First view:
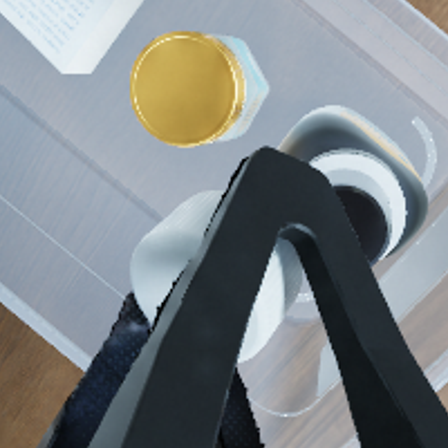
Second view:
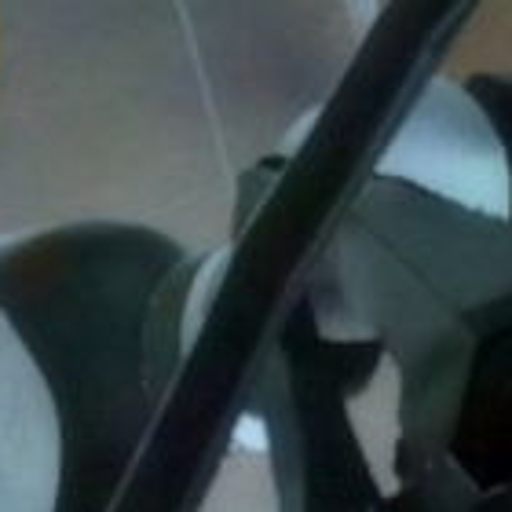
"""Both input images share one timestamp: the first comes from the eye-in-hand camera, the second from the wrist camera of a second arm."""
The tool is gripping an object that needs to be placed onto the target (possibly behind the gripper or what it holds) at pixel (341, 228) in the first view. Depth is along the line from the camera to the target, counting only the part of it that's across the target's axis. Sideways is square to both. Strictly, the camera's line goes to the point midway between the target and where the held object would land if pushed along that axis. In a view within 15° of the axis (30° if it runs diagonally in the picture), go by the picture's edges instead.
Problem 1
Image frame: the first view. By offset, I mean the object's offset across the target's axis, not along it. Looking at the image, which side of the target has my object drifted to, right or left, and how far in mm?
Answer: Left, 18.0 mm
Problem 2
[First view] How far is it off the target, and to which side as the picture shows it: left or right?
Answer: 18.0 mm to the left
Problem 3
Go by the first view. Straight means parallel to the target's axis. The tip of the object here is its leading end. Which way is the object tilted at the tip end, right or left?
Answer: Right
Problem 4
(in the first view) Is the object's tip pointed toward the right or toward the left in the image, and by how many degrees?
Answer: Toward the right, 7.9°
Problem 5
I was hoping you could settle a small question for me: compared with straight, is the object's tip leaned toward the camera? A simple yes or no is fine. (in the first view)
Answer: Yes
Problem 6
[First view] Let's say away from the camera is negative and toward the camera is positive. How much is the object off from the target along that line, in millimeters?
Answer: -10.2 mm
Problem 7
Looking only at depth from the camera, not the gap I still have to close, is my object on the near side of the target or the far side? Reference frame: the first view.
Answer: It's on the far side.
